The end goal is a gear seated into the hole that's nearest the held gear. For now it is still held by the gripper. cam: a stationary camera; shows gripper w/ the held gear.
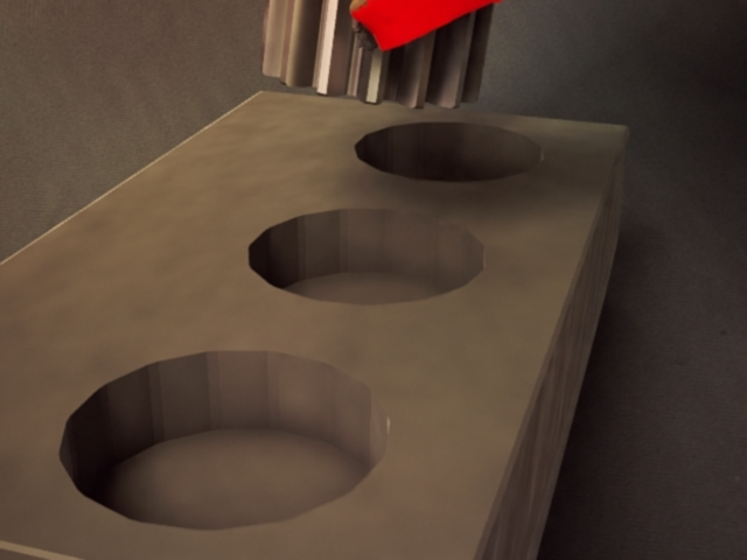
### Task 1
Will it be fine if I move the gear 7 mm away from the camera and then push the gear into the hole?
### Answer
Not yet. That move goes the wrong way. Tilt the gear's back end 8 degrees left and 5 degrees towards the camera, pivoting on its leading end. Shift the gear 7 mm towards the camera. Then push it straight in.

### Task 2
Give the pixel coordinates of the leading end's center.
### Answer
(368, 82)

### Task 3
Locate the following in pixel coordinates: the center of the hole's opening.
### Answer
(367, 251)

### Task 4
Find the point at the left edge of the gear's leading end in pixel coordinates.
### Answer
(258, 66)

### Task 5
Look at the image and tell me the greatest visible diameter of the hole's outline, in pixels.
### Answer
238

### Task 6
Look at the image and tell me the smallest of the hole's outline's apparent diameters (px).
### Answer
96

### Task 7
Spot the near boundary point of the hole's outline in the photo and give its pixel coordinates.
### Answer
(366, 304)

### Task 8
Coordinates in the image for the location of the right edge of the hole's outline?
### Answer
(487, 252)

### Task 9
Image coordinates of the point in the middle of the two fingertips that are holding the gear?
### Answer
(326, 9)

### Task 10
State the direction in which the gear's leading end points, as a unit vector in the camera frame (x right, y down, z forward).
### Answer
[-0.14, 0.93, 0.35]

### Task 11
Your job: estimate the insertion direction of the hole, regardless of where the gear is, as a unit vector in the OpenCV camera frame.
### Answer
[-0.01, 0.91, 0.42]

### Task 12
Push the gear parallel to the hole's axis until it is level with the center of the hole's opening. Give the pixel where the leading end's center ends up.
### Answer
(367, 237)

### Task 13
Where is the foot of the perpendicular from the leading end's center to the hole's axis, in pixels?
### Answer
(368, 92)

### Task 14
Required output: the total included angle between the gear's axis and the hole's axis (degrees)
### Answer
9
